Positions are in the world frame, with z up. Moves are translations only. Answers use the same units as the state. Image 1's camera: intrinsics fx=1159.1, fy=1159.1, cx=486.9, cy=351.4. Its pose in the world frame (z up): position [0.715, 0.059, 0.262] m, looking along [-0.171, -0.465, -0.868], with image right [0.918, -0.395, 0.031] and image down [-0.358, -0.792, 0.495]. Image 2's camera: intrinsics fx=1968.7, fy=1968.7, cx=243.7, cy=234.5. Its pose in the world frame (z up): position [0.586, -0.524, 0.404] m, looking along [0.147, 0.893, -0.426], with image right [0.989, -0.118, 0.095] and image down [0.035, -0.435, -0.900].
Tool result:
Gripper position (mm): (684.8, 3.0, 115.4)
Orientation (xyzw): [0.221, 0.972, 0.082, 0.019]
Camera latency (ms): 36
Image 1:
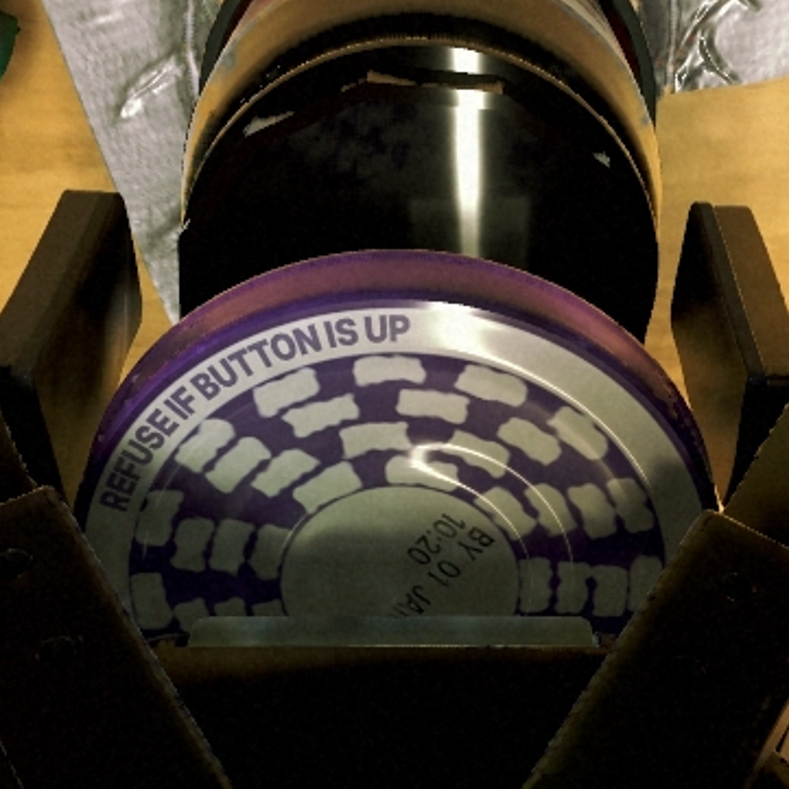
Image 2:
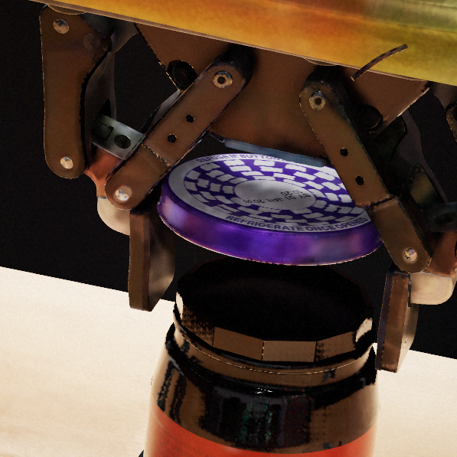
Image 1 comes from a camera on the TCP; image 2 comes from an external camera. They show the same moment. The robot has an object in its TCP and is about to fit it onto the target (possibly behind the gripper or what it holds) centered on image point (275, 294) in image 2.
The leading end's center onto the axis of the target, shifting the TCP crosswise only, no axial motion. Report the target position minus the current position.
(5.6, 10.3, 0.0)
